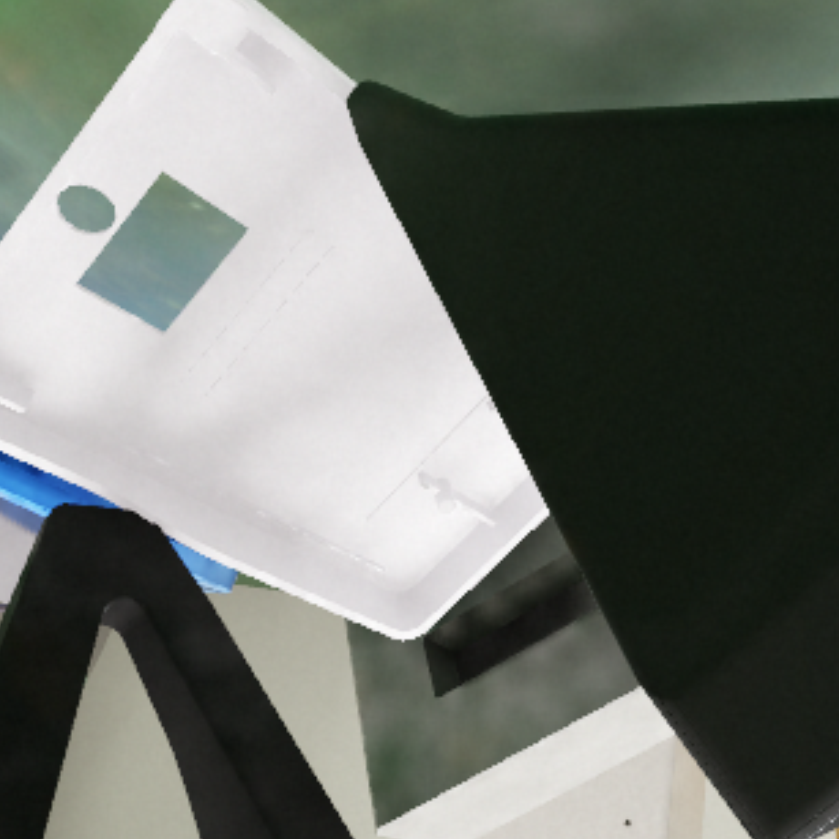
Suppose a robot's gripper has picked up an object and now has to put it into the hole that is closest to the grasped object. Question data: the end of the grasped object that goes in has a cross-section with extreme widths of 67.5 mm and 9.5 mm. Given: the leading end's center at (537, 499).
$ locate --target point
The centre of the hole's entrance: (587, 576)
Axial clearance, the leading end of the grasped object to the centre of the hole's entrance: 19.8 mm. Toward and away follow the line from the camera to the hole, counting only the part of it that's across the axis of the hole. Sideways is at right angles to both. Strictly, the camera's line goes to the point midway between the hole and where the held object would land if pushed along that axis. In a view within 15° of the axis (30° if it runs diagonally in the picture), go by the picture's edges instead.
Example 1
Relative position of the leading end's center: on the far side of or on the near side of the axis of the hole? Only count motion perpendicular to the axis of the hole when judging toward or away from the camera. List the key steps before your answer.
Leading end at (537, 499), hole at (587, 576)
Gap along the axis ≈ 19.8 mm
Pushed straight in, it lands at (585, 543)
Its miss has a component of 22.2 px to the far side
Scale that way ≈ 4.99 px/mm
Offset = 22.2 / 4.99 = 4.4 mm
=> Far side

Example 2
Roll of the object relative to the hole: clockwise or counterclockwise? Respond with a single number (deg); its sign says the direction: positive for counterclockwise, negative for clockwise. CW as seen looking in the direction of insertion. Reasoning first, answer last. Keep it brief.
Across its leading end, its midline runs from (410, 621) to (678, 362)
Matched to the hole, that would run from (408, 608) to (685, 372)
So it's rolled about 5° counterclockwise
=> 5

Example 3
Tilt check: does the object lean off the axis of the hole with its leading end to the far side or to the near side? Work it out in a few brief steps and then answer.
If it were straight, the object would be seen about 36° from end-on
It's seen about 51° from end-on
Its back end leans 51 - 36 = 15° to the far side, so its leading end points to the near side
=> Near side
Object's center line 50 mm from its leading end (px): (293, 351)
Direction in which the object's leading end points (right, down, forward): [0.72, 0.53, 0.44]
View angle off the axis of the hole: 30 deg
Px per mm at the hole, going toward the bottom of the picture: 5.7
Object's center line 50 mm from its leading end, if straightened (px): (360, 336)
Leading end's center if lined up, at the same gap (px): (538, 533)
